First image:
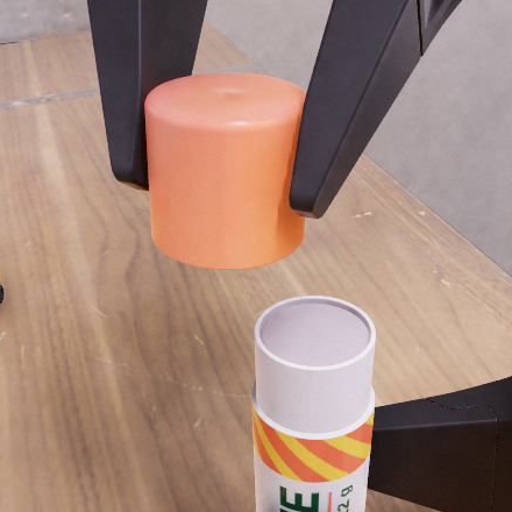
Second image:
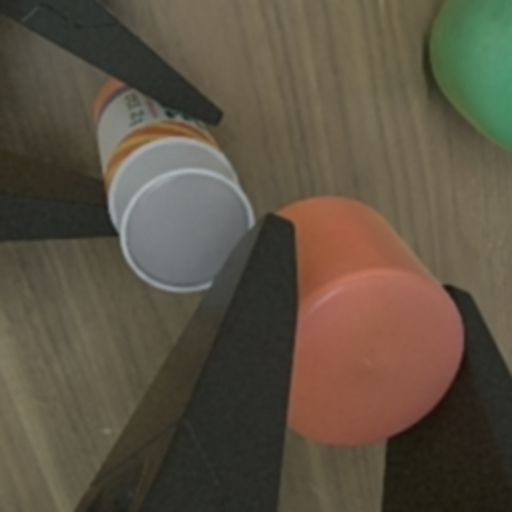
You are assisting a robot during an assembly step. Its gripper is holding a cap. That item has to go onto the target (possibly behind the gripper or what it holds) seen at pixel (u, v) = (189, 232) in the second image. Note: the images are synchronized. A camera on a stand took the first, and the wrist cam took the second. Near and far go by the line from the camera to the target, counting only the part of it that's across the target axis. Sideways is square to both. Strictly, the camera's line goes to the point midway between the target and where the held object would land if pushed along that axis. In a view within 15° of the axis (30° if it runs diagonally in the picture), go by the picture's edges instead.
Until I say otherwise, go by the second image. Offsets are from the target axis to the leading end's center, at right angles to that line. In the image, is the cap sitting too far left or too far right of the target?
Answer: Right
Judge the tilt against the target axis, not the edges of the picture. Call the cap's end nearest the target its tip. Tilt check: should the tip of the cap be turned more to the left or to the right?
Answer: left
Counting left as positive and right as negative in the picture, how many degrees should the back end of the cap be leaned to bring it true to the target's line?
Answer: -4°
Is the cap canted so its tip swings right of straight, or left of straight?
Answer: Right
